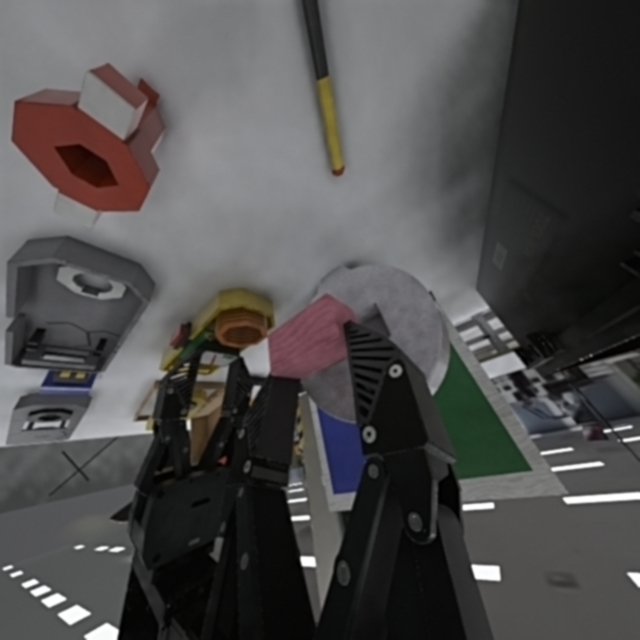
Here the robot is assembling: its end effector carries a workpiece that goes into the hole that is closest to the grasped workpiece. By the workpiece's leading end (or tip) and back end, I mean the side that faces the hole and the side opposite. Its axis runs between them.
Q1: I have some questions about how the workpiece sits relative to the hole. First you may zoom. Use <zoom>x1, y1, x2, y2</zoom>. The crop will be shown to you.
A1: <zoom>250, 240, 430, 420</zoom>
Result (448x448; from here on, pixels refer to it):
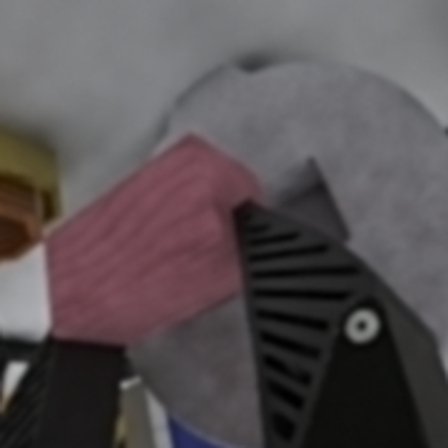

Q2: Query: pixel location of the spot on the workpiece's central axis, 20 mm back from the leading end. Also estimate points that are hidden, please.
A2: [150, 248]

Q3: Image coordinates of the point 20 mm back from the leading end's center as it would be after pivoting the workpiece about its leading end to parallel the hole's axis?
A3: [150, 247]

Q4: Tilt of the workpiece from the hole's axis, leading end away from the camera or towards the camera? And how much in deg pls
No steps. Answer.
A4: 0°

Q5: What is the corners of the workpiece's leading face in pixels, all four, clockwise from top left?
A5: [114, 257], [255, 170], [292, 267], [130, 347]

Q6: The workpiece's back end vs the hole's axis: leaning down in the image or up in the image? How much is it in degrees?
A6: 1° down

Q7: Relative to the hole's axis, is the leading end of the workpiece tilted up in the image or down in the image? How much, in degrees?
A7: 1° up

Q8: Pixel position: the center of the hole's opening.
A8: [251, 237]

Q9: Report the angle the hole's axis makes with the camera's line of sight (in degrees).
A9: 34

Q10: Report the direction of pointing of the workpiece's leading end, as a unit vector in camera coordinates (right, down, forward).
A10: [0.63, 0.29, 0.72]

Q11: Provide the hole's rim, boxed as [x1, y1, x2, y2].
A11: [174, 153, 352, 317]

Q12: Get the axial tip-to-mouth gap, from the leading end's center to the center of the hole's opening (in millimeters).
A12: 27

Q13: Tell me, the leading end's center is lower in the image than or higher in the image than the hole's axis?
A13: Lower
